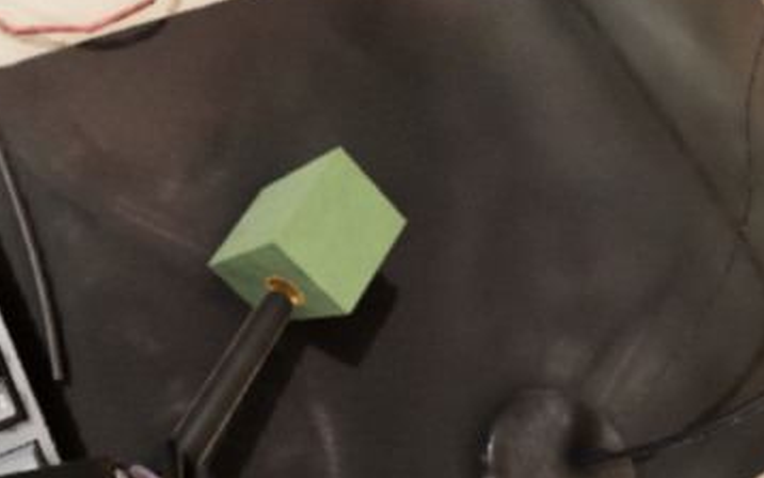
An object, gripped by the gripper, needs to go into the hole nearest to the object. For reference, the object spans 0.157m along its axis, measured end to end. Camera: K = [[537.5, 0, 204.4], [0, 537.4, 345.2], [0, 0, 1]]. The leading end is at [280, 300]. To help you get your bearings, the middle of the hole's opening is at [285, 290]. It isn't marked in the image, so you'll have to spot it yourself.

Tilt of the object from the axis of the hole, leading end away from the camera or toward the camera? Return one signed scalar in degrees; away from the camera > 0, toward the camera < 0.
9
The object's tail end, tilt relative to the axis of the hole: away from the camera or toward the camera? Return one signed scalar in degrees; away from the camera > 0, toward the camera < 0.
-9
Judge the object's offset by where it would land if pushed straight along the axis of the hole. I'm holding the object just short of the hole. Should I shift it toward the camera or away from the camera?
I should shift it toward the camera.
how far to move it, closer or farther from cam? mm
closer, 3.5 mm
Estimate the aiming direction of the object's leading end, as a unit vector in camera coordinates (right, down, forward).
[0.51, -0.75, 0.41]
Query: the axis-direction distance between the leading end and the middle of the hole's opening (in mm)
3.4 mm
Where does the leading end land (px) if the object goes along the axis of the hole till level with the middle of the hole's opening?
[284, 294]
